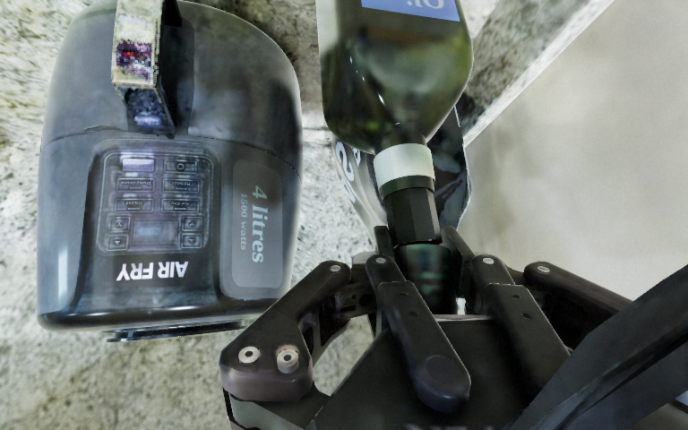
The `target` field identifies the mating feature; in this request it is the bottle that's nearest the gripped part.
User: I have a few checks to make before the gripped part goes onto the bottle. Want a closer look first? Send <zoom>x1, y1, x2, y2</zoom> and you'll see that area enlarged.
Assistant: <zoom>360, 220, 460, 320</zoom>
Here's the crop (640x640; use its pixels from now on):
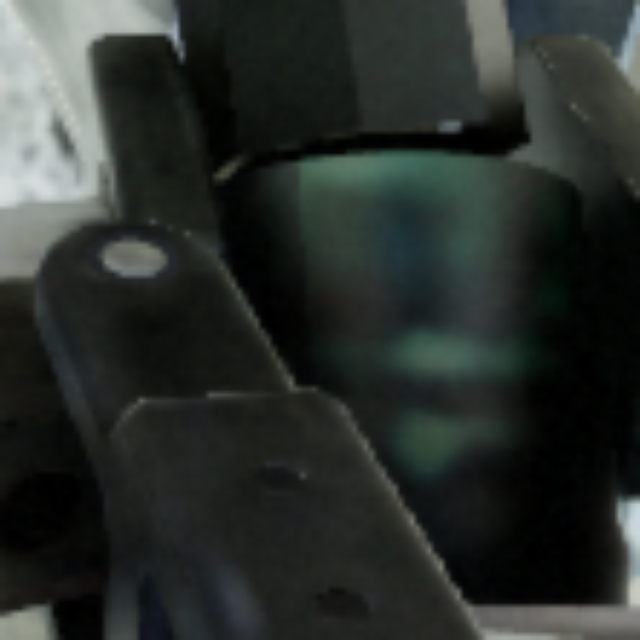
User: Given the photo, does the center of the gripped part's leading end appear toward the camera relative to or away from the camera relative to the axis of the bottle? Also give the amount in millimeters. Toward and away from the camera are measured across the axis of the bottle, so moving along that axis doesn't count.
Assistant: Hard to tell from this view: somewhere between 2.0 mm toward and 8.0 mm away. I'd look again from closer, or from another side.
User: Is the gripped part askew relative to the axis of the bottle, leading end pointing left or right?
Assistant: right
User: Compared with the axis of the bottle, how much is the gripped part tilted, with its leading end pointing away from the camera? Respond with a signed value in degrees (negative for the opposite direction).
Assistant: 6
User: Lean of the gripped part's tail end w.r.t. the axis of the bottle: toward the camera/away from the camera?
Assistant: toward
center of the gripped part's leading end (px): (374, 212)
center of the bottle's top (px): (361, 163)
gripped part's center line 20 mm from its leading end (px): (396, 475)
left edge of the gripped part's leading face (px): (175, 224)
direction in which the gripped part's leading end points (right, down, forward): [0.01, -0.92, 0.40]
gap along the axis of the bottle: 4.0 mm
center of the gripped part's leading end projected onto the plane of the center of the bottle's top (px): (365, 162)
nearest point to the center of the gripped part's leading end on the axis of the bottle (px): (370, 214)
